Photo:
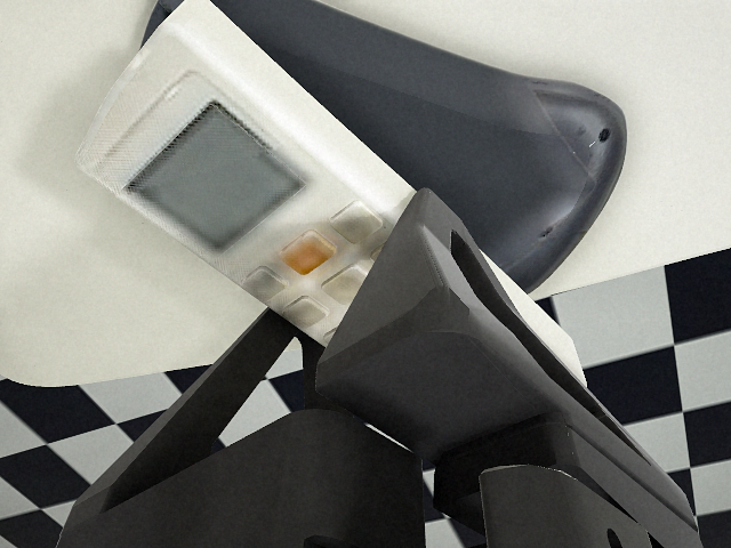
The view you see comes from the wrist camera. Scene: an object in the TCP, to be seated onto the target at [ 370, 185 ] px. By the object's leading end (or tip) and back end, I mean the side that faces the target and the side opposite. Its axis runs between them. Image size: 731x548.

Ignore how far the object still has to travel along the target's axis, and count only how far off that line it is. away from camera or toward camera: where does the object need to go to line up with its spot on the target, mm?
toward camera, 11.6 mm

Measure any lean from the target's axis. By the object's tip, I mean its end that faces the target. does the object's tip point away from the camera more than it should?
no

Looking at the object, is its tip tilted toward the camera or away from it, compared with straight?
toward

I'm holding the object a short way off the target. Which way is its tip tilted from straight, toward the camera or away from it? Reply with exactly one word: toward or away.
toward
